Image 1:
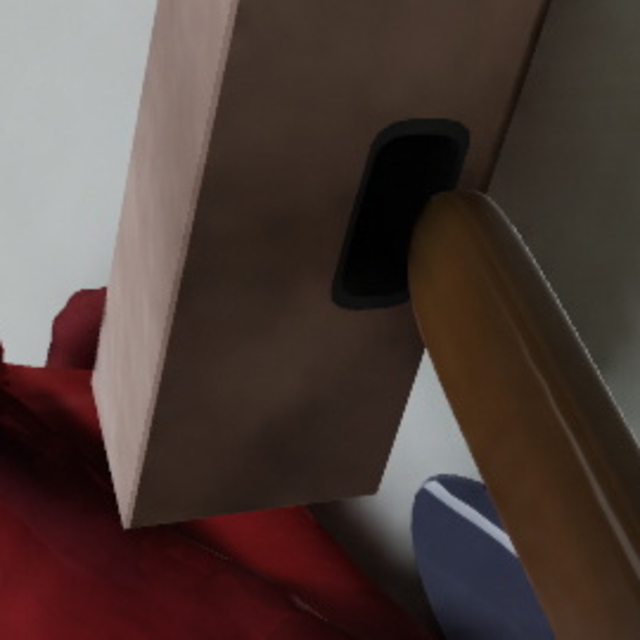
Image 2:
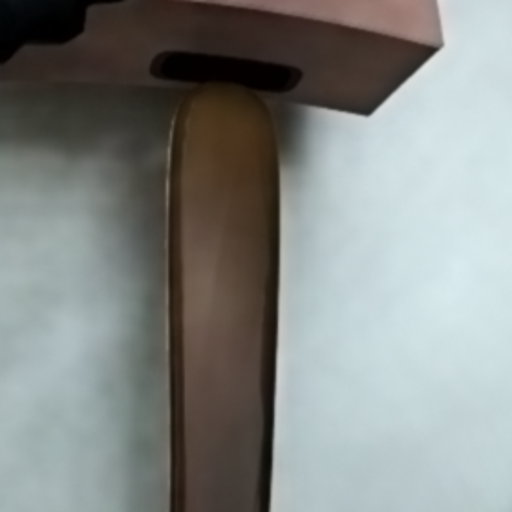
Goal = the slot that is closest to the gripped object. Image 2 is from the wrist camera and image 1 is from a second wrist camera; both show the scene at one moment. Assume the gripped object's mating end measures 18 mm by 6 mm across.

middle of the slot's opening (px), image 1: [398, 218]
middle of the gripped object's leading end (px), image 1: [435, 217]
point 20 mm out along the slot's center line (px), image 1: [468, 354]
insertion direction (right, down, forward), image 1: [-0.41, -0.57, 0.71]
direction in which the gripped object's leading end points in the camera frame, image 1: [-0.40, -0.63, 0.67]
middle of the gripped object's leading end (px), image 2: [226, 85]
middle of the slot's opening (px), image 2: [226, 71]
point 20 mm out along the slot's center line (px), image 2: [232, 169]
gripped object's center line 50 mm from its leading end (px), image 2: [217, 343]
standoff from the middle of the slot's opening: 1.0 mm
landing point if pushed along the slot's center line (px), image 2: [225, 81]
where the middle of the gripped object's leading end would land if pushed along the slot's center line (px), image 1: [431, 211]
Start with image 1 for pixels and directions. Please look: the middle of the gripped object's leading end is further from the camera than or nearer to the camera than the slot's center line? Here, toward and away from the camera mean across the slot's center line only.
further
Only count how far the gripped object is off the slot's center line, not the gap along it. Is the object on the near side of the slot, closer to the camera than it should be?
No
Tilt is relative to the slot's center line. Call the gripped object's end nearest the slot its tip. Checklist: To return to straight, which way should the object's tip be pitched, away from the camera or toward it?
The tip should be pitched 3° away from the camera.
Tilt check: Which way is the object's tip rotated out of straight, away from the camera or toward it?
The tip is rotated 3° toward the camera.
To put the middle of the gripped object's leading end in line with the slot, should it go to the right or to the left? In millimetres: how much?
left, 3.3 mm
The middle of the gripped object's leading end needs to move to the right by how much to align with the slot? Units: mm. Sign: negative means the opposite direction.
-3.3
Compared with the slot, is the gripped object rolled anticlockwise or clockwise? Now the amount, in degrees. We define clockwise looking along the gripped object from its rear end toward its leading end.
anticlockwise, 2 deg
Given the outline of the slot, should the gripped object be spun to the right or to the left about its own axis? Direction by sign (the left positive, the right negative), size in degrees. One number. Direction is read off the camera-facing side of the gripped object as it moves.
-2
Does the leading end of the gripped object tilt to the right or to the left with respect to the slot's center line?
right
